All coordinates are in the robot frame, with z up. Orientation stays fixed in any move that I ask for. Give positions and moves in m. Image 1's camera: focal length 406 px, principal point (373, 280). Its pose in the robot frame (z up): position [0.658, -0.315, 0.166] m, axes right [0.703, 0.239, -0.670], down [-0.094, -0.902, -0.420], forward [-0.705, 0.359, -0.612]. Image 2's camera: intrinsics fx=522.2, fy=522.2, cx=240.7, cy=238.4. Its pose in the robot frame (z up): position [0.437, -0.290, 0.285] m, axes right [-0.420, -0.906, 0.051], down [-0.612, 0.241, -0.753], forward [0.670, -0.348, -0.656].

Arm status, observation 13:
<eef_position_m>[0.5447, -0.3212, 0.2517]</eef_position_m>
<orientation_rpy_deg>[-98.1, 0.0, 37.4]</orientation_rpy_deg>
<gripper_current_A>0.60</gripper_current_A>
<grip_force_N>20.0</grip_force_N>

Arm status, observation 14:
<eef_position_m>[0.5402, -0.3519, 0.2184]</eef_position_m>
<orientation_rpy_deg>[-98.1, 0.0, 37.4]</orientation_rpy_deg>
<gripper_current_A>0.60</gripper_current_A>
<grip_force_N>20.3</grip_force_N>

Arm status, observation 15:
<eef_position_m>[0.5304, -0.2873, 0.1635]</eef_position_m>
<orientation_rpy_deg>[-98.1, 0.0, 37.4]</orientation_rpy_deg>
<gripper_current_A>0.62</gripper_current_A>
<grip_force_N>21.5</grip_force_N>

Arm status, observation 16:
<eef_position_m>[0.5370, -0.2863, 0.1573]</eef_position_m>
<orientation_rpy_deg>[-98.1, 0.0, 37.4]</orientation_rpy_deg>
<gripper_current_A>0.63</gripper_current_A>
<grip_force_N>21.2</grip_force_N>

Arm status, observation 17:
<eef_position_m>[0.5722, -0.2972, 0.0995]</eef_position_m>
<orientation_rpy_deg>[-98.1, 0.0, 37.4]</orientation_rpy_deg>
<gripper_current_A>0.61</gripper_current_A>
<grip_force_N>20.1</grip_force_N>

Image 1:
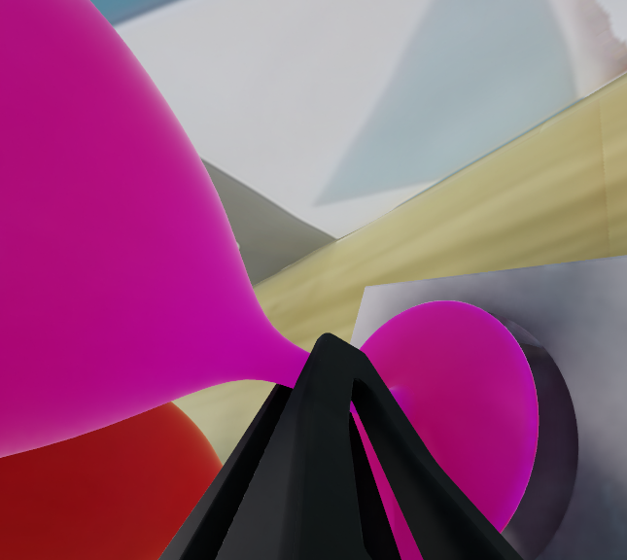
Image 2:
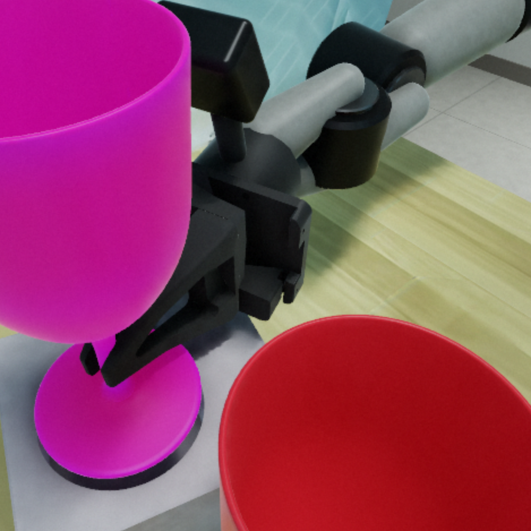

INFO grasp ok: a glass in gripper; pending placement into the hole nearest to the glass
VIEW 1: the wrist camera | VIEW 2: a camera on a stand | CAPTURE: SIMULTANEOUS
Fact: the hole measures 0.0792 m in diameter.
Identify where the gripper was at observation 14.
[0.5402, -0.3519, 0.2184]

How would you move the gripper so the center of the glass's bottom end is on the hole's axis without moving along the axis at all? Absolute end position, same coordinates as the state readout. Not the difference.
[0.5738, -0.2974, 0.0995]

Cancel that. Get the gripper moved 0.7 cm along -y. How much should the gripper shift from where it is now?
[0.0000, -0.0070, 0.0000]

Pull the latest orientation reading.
[-98.1, 0.0, 37.4]
